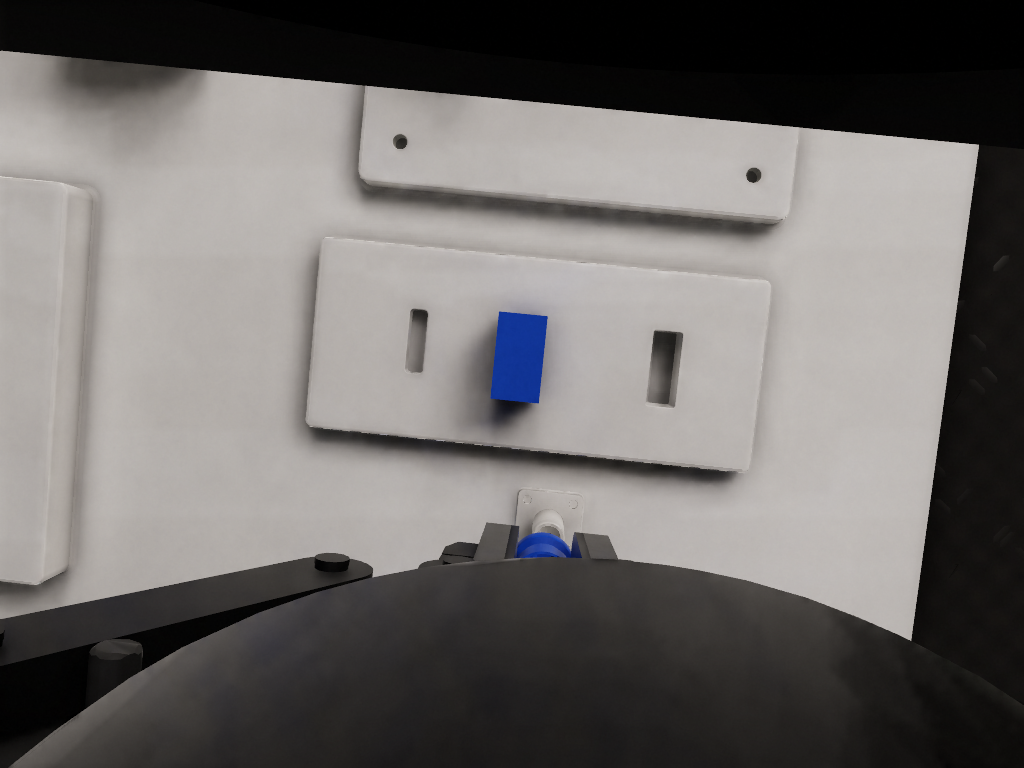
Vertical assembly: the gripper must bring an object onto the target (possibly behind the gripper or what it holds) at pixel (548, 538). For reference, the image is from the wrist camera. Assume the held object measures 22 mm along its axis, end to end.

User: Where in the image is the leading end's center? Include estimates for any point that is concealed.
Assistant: (541, 563)
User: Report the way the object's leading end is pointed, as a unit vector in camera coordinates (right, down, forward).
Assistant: [0.03, -0.06, 1.00]
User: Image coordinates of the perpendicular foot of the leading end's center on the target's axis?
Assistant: (549, 576)
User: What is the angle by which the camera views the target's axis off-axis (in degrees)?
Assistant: 14.1
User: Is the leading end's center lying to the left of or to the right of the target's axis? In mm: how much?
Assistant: 2 mm left
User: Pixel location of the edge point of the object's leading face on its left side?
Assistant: (509, 563)
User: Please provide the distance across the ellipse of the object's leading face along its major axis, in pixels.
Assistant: 64
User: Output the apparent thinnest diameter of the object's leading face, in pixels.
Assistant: 63
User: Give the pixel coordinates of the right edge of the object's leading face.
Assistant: (573, 563)
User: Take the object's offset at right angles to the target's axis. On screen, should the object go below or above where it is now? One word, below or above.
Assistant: below
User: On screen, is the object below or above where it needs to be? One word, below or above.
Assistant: above
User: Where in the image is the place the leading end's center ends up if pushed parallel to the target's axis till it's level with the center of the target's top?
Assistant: (542, 527)
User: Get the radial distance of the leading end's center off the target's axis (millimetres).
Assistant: 3
